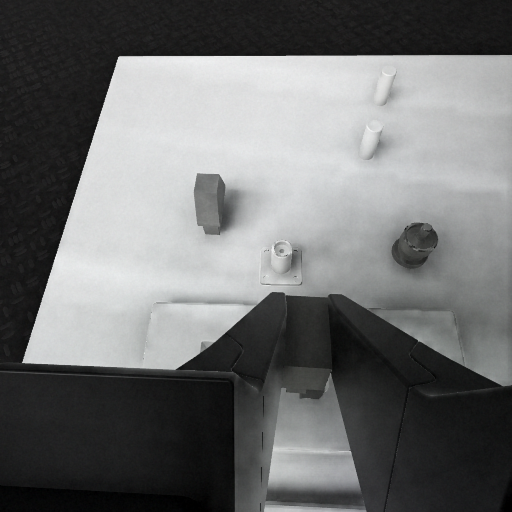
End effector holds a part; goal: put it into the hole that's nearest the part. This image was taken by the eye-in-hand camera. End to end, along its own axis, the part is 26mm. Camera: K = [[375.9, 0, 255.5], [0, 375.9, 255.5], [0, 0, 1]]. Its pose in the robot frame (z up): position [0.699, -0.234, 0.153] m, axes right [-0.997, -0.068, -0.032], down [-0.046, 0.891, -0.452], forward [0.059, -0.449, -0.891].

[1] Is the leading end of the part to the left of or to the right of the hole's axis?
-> left
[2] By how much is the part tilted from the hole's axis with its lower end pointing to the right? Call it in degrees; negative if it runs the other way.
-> -1
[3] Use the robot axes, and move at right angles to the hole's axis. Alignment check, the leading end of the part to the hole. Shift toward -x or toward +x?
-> -x
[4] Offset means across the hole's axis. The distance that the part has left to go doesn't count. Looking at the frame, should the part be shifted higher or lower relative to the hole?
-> Higher
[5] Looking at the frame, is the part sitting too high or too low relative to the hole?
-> Too low
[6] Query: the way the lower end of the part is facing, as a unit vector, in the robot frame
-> [0.01, 0.19, -0.98]
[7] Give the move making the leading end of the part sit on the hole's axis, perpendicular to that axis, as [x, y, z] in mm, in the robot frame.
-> [-6.1, -1.8, 0.0]
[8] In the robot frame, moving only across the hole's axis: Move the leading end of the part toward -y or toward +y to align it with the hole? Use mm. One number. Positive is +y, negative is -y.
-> -2
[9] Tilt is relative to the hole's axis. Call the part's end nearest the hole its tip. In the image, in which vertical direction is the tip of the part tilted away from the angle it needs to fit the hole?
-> Down
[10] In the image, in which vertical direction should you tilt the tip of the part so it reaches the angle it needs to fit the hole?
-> Up
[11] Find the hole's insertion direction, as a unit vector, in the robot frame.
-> [0.00, 0.00, -1.00]
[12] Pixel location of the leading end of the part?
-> (299, 367)
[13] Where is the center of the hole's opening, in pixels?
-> (313, 371)
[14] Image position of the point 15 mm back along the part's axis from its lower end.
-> (303, 347)
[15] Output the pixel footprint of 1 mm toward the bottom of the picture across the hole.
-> 2.9
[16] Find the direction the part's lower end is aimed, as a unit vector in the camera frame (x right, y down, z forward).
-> [0.01, 0.62, 0.79]
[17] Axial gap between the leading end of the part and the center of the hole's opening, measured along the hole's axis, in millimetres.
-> Can't tell exactly from nearly end-on: probably 9 to 25 mm. A side view would help.
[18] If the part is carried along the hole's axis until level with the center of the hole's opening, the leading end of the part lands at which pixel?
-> (296, 375)
